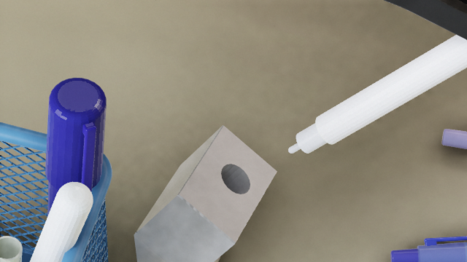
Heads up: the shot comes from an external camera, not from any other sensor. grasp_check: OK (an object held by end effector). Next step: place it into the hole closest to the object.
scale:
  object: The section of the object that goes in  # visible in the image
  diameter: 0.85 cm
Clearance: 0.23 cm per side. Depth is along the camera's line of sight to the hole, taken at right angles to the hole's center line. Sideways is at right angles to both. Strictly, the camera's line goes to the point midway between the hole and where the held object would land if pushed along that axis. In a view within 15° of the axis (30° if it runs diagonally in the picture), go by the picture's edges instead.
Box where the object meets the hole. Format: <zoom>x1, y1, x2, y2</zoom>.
<zoom>130, 50, 340, 260</zoom>
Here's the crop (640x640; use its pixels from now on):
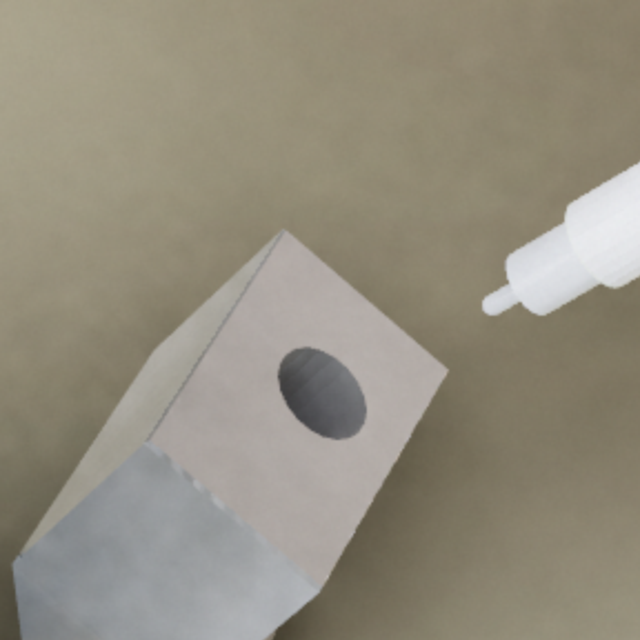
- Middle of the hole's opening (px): (322, 393)
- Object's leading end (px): (484, 309)
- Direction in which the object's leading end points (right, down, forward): [-0.74, 0.45, 0.51]
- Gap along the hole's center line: 24.8 mm
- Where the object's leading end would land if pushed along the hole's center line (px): (371, 409)
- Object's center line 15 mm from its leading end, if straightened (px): (556, 246)
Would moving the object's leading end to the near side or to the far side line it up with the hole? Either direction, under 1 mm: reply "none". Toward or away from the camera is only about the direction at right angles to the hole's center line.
Near side
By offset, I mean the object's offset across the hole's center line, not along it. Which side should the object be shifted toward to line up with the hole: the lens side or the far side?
the lens side
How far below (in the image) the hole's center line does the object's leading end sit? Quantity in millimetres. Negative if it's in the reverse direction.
5.6
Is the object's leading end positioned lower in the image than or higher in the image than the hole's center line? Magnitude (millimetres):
5.6 mm lower
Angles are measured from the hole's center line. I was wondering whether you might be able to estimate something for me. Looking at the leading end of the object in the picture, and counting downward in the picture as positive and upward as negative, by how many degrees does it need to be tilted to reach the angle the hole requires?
+9.7°
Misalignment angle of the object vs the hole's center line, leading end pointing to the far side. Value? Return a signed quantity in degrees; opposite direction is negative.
-10.0
